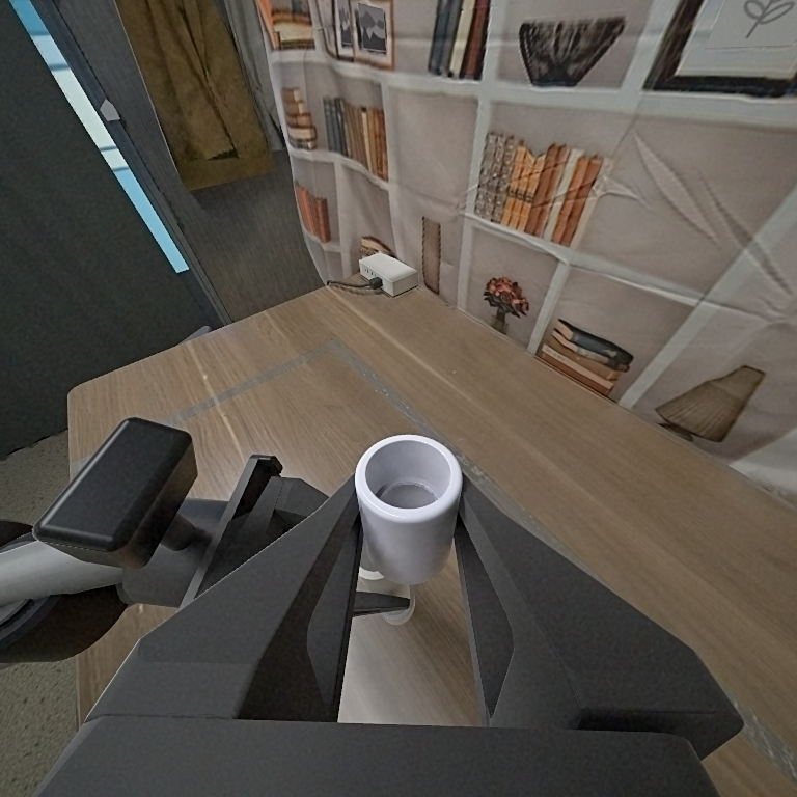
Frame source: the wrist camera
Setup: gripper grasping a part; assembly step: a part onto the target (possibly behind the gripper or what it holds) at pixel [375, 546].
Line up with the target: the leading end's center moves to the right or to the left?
left
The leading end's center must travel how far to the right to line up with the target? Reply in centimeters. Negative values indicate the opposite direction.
-1.52
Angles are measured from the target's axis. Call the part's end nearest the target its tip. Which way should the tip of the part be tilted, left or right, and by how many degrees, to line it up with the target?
Right, 2 degrees
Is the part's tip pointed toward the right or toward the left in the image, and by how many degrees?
Toward the left, 2°
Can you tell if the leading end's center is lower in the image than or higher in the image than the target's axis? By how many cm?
lower, 0.20 cm
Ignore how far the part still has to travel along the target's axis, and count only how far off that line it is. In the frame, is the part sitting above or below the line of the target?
Below
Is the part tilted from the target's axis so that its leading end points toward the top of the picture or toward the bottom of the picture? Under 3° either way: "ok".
down
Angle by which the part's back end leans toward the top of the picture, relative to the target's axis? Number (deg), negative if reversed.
+12
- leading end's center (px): [408, 539]
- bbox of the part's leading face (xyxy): [366, 502, 451, 586]
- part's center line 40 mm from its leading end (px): [408, 474]
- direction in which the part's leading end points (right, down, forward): [0.02, 0.79, 0.61]
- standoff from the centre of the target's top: 1.66 cm
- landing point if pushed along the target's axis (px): [409, 550]
